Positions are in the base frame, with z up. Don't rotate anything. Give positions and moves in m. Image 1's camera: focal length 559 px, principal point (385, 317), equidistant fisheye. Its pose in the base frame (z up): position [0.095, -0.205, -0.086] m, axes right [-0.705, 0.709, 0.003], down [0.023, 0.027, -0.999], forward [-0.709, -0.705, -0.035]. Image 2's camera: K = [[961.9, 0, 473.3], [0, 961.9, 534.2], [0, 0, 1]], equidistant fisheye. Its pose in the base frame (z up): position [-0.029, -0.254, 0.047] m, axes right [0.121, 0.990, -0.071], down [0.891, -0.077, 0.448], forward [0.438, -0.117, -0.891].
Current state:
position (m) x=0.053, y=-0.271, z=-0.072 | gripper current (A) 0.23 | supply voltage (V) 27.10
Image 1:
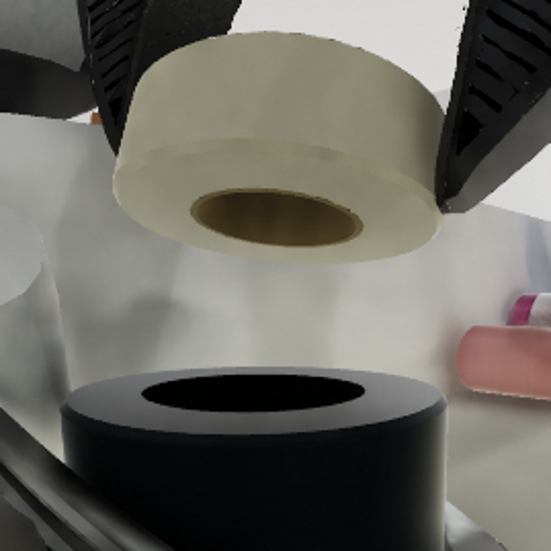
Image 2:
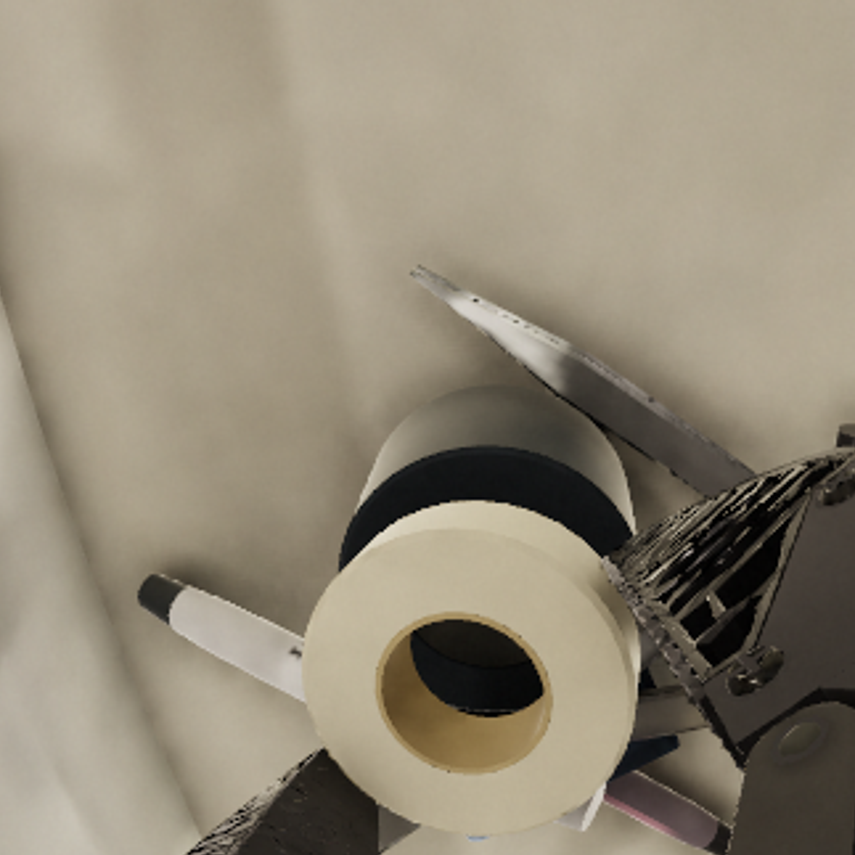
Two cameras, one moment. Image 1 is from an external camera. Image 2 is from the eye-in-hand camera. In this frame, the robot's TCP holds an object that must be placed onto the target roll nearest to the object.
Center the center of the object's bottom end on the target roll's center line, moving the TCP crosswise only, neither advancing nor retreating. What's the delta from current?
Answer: x=0.003, y=-0.001, z=0.000
